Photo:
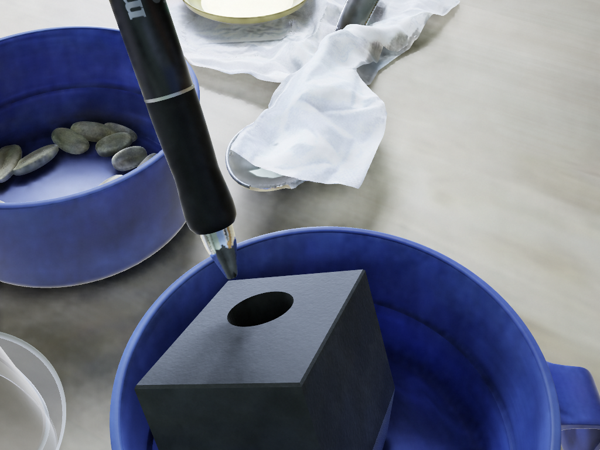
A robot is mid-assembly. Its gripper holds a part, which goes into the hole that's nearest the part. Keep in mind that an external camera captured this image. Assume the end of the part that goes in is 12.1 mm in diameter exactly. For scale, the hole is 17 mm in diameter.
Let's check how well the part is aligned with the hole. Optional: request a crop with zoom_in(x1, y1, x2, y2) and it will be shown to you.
zoom_in(150, 130, 440, 420)
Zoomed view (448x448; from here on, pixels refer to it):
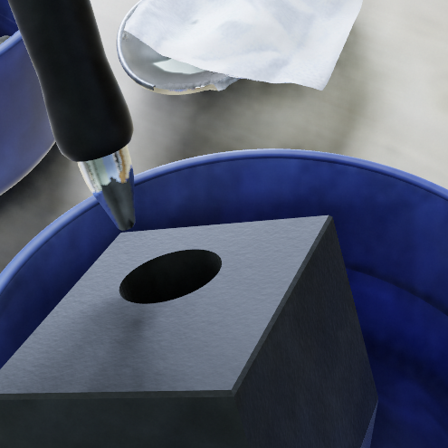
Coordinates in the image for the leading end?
(127, 226)
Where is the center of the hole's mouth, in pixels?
(170, 275)
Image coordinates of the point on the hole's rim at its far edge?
(163, 254)
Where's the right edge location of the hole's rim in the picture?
(220, 258)
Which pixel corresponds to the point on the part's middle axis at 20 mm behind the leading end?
(87, 111)
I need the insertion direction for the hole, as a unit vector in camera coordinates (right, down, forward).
[0.25, 0.91, 0.34]
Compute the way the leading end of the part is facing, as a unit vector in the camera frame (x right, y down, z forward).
[0.27, 0.90, 0.35]
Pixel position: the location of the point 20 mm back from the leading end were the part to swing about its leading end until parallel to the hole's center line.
(89, 110)
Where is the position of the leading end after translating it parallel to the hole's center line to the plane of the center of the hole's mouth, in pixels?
(144, 280)
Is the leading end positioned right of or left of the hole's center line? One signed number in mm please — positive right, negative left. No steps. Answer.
-4
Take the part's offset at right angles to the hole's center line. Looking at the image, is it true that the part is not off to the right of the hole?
Yes
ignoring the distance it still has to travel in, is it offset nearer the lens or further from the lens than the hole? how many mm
further from the lens, 1 mm
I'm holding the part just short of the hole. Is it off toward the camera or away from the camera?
It's off away from the camera.
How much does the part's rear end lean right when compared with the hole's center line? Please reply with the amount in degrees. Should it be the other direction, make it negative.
-1
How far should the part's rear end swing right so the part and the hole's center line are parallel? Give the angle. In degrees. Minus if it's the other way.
+1
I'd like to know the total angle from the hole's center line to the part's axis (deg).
1
